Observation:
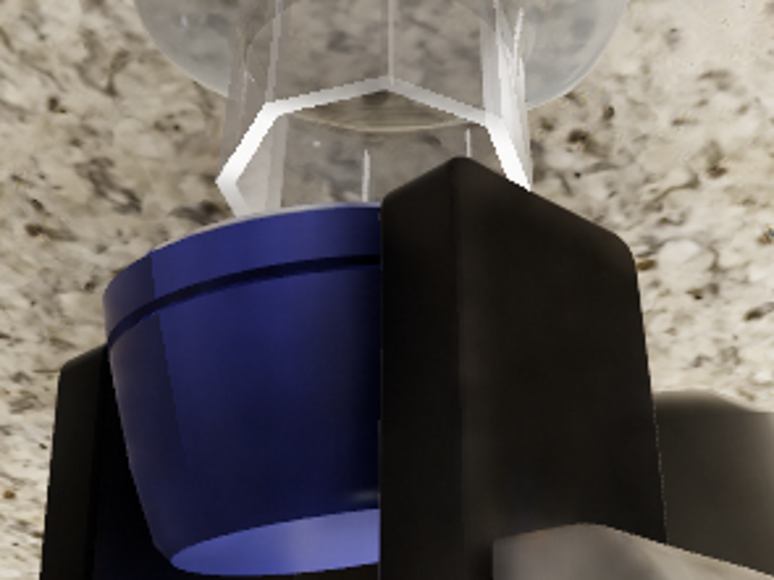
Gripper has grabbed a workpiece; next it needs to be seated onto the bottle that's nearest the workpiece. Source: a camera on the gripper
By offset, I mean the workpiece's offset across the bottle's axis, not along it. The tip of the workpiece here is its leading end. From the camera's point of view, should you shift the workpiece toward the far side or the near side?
The near side
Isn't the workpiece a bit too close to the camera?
No
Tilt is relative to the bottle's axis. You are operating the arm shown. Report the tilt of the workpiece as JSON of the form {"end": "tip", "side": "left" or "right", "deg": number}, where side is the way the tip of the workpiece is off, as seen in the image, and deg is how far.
{"end": "tip", "side": "left", "deg": 11}
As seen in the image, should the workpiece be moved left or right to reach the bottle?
Right
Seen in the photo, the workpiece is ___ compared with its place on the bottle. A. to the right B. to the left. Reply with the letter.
B
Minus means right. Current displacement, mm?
5.6 mm
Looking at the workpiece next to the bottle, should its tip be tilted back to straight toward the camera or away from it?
Its tip should be tilted back away from the camera.
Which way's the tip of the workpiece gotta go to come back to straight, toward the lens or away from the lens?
Away
